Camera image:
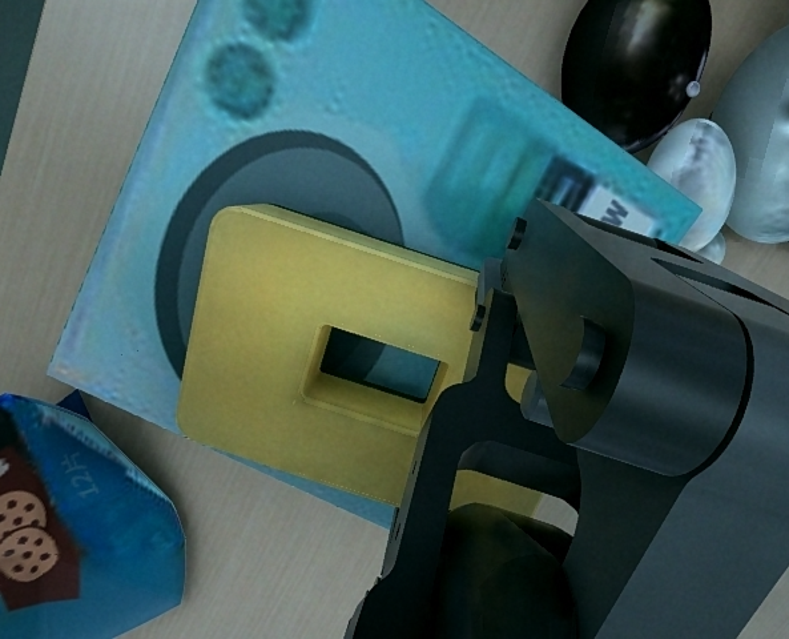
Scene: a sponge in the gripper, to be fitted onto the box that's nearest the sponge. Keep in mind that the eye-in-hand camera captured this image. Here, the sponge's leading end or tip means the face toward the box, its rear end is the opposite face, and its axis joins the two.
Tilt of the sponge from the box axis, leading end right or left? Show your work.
Leading end at [389, 356]
20 mm back along its center line: [382, 381]
If it were straight, that would be at [389, 385]
The difference has a component of 8.0 px left
At about 3.79 px/mm, that's 8.0 / 3.79 = 2.1 mm
Its rear end leans asin(2.1 / 20) = 6° that way, so its leading end points right
Answer: Right
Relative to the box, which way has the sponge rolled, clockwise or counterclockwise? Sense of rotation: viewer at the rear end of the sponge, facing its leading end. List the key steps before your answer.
Across its leading end, its midline runs from [228, 304] to [545, 406]
Matched to the box, that would run from [240, 271] to [529, 434]
So it's rolled about 12° counterclockwise
Answer: Counterclockwise
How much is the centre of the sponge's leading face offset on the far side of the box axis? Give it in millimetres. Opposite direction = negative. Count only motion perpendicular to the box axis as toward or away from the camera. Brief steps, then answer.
Leading end at [389, 356], box at [371, 290]
Gap along the axis ≈ 9.3 mm
Pushed straight on, it lands at [389, 344]
Its miss has a component of 54.0 px away from the camera
Scale that way ≈ 3.04 px/mm
Offset = 54.0 / 3.04 = 17.8 mm
Answer: 17.8
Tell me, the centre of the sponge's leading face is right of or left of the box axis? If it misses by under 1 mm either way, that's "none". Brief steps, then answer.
Leading end at [389, 356], box at [371, 290]
Gap along the axis ≈ 9.3 mm
Pushed straight on, it lands at [389, 344]
Its miss has a component of 20.6 px right
Scale that way ≈ 3.22 px/mm
Offset = 20.6 / 3.22 = 6.4 mm
Answer: Right
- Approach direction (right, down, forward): [-0.07, -0.32, 0.94]
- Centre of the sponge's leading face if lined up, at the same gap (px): [370, 298]
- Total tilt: 7 deg
